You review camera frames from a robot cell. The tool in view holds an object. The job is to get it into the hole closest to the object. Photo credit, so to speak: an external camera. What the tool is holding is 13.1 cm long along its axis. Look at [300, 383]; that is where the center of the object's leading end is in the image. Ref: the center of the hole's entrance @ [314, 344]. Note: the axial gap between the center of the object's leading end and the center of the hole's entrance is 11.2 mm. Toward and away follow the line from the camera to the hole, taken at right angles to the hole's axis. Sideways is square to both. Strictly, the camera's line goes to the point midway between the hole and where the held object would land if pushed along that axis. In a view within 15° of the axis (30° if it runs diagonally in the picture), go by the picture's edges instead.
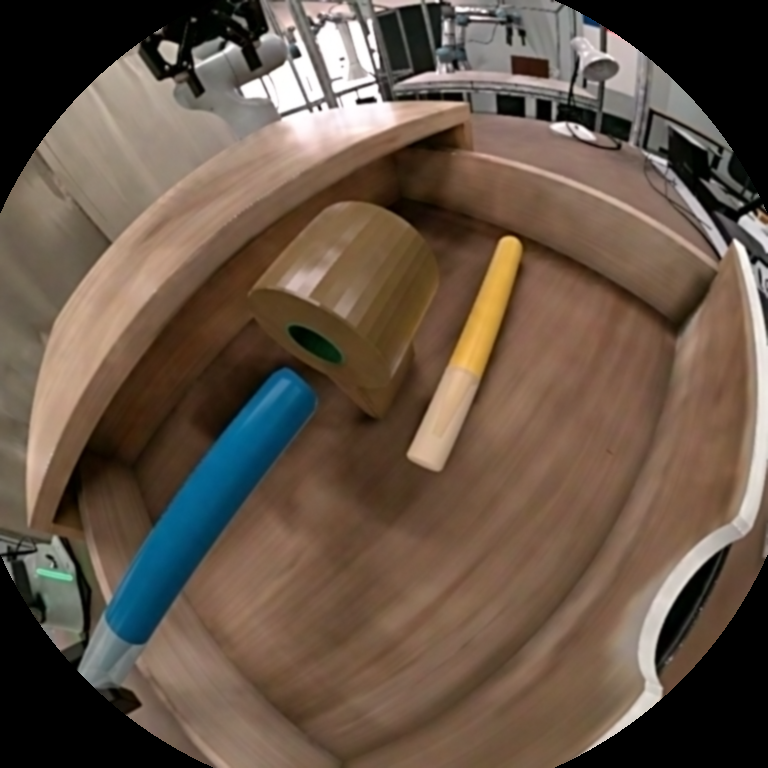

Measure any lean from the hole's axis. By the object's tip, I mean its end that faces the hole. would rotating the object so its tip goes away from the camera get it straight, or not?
no
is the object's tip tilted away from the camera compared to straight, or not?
yes
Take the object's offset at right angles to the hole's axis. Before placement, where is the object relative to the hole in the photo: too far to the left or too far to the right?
It's too far to the right.
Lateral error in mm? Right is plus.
2.4 mm
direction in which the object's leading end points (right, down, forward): [0.54, -0.73, 0.43]
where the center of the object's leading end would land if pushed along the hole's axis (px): [321, 349]
